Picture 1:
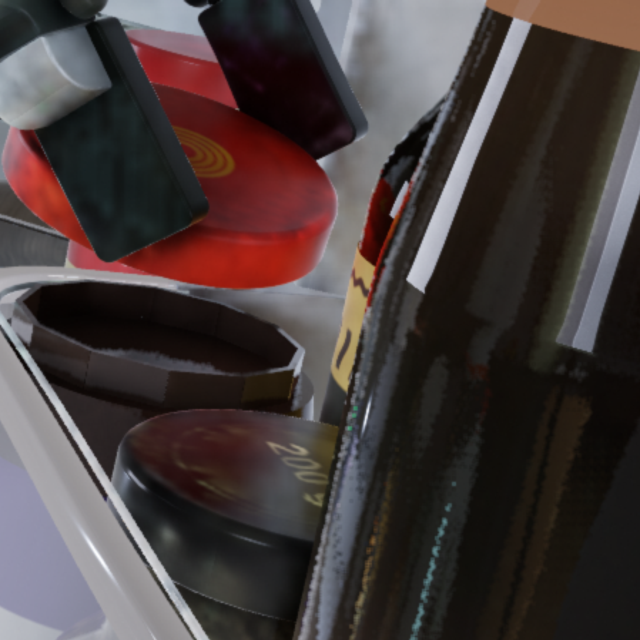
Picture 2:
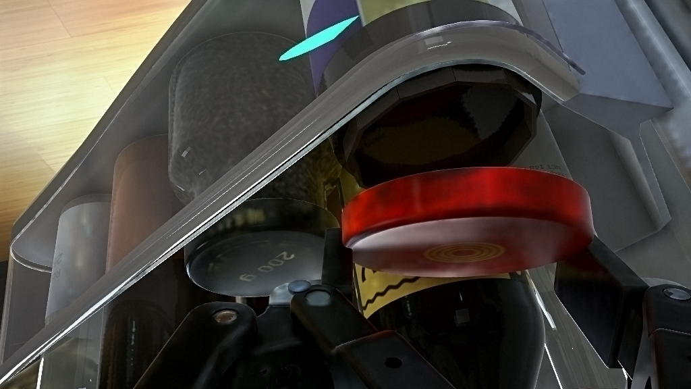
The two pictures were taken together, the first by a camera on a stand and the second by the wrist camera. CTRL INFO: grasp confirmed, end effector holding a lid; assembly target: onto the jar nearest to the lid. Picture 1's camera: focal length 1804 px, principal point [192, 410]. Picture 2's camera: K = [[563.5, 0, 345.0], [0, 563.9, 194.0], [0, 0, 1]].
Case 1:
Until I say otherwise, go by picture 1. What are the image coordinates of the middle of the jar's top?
[162, 323]

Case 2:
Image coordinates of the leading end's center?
[164, 200]

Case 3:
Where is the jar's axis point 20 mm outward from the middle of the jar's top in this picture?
[183, 225]

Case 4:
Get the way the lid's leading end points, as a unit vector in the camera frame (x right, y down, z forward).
[-0.29, 0.81, 0.51]

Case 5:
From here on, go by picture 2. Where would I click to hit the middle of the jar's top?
[442, 149]

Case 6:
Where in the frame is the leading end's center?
[460, 213]

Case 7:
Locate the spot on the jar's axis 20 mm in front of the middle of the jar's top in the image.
[460, 207]

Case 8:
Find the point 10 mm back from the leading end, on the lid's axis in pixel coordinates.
[463, 249]

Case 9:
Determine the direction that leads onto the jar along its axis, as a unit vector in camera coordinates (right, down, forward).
[-0.16, -0.84, 0.51]

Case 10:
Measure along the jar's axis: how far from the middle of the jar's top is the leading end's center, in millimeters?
23.9 mm

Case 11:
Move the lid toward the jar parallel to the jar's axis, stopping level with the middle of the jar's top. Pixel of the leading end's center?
[438, 142]

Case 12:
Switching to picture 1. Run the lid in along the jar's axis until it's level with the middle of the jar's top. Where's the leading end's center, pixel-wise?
[140, 318]

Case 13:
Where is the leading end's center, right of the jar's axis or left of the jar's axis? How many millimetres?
Left, 4.5 mm

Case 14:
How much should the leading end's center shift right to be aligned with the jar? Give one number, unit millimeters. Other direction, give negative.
+4.5

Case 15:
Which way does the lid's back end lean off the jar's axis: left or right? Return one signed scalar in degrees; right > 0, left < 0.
+6

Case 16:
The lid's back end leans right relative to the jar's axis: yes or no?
Yes

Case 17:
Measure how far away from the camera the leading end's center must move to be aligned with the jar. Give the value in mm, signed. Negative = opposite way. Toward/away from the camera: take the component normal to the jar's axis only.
-0.1

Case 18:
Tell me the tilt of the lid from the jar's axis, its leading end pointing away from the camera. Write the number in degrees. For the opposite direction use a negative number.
+13

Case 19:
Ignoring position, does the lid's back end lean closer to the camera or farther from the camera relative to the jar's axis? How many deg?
Closer, 13°
